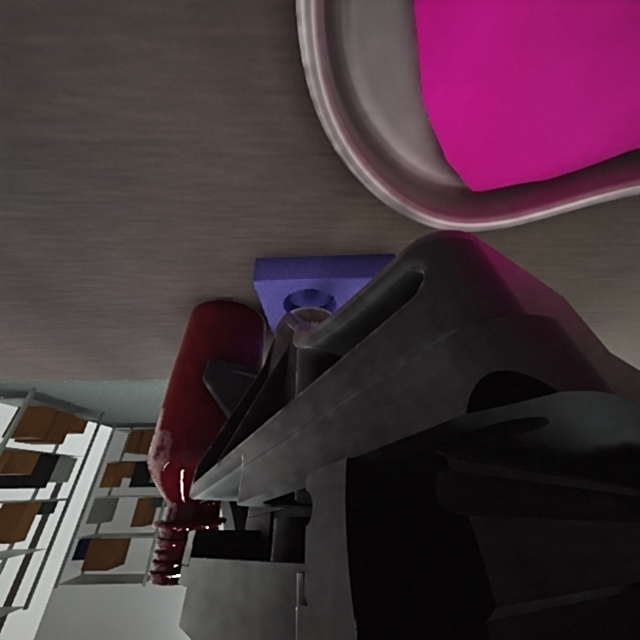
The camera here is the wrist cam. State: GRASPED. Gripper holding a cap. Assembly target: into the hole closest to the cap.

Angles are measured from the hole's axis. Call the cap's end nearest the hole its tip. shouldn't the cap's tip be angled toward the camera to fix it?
yes
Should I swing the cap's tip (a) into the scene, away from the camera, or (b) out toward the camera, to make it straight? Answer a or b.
b
